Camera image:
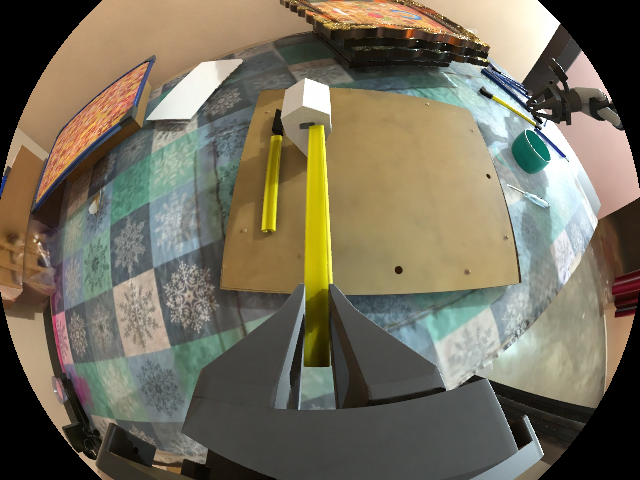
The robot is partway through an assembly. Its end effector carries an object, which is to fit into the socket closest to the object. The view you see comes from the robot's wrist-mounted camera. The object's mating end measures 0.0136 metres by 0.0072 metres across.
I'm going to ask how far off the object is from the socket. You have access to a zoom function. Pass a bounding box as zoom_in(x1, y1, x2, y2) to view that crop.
zoom_in(280, 100, 380, 200)
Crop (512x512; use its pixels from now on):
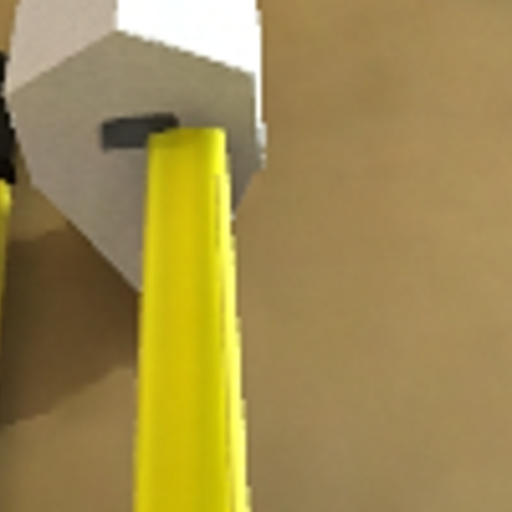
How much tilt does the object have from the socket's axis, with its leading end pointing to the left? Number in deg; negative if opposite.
0
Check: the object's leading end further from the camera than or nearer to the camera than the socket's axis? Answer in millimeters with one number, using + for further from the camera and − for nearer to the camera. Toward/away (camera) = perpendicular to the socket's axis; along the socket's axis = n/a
+0.1
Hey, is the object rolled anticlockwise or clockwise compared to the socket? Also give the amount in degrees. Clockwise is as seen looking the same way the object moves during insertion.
0 degrees
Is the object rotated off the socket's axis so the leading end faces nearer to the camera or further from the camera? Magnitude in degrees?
10 degrees further
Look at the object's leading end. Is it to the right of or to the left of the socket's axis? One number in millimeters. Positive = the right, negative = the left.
+8.5
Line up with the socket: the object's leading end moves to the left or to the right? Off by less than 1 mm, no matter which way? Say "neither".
Left
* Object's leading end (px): (186, 143)
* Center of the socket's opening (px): (137, 132)
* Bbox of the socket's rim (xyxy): [94, 113, 177, 150]
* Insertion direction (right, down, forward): [0.00, -0.96, 0.29]
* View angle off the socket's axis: 44 degrees
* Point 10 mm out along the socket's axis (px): (135, 172)
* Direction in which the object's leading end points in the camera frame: [-0.01, -0.90, 0.44]
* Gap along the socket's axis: 2.6 mm
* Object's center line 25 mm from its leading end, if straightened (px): (184, 251)
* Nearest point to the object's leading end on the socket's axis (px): (136, 142)
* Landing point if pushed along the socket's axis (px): (186, 133)
